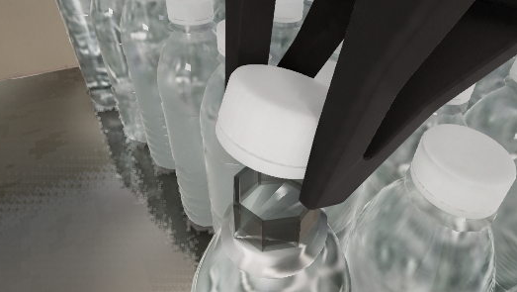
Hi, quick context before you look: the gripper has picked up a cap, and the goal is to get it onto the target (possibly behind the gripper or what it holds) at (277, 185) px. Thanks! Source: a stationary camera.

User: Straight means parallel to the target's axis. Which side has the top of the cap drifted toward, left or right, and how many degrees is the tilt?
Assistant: Right, 16°
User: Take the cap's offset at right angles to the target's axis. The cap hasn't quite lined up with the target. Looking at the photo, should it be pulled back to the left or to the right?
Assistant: It should be pulled back to the right.
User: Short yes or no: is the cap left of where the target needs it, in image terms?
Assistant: Yes
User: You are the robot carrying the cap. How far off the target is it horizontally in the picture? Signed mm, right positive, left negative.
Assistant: -0.7 mm
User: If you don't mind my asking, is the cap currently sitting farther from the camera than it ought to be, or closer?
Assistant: farther
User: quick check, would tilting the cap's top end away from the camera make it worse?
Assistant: yes
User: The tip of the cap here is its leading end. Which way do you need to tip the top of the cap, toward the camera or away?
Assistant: toward
